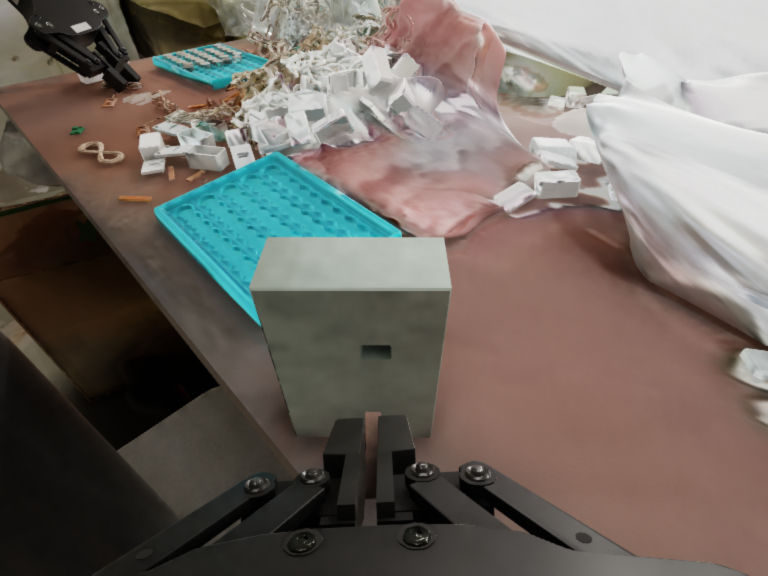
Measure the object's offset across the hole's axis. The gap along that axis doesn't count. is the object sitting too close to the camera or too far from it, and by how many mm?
too far from the camera, 7.3 mm
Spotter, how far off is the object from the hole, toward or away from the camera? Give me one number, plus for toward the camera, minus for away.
-7.3 mm
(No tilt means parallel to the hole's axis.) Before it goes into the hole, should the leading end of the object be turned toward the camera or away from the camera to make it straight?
away
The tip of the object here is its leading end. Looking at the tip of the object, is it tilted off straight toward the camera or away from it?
Toward
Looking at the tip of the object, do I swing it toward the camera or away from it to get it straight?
Away
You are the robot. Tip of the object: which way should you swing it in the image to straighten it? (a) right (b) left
a
